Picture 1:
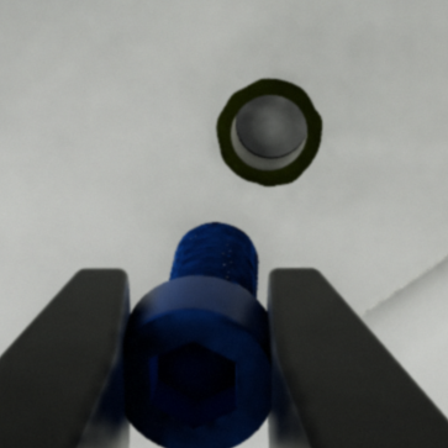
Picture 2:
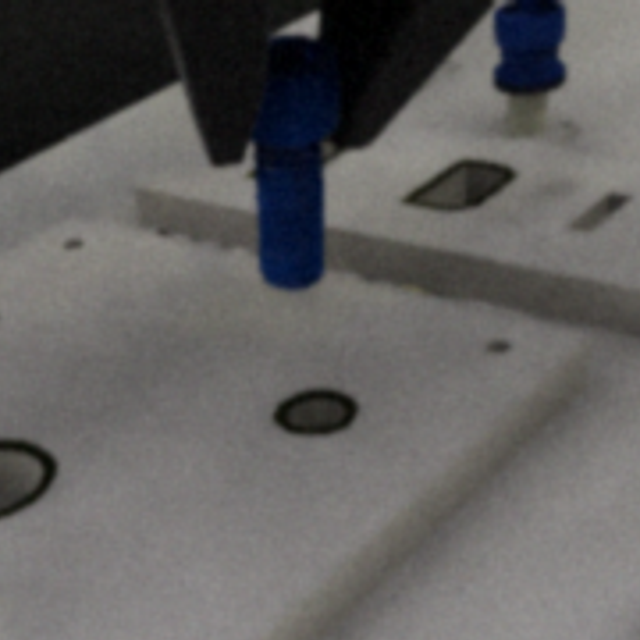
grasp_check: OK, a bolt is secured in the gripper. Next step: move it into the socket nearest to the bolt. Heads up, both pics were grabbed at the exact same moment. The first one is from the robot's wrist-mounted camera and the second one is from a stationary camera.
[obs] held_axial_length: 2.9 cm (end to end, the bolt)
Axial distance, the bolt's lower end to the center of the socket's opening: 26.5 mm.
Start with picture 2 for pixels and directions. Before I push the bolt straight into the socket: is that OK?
No. Swing the bolt's back end 3° left and 6° farther from the camera, pivoting on its leading end. Shift the bolt 1.7 mm right and 9.2 mm farther from the camera. Then push it straight in.
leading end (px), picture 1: [216, 259]
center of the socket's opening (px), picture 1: [269, 133]
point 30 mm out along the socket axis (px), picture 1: [255, 182]
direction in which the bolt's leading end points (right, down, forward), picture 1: [0.10, -0.32, 0.94]
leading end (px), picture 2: [292, 273]
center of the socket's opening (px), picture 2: [316, 412]
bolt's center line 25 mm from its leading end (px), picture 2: [284, 86]
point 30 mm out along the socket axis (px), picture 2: [300, 218]
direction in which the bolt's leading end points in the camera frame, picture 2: [0.08, 0.73, 0.68]
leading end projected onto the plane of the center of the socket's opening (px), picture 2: [307, 447]
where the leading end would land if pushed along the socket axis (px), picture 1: [234, 204]
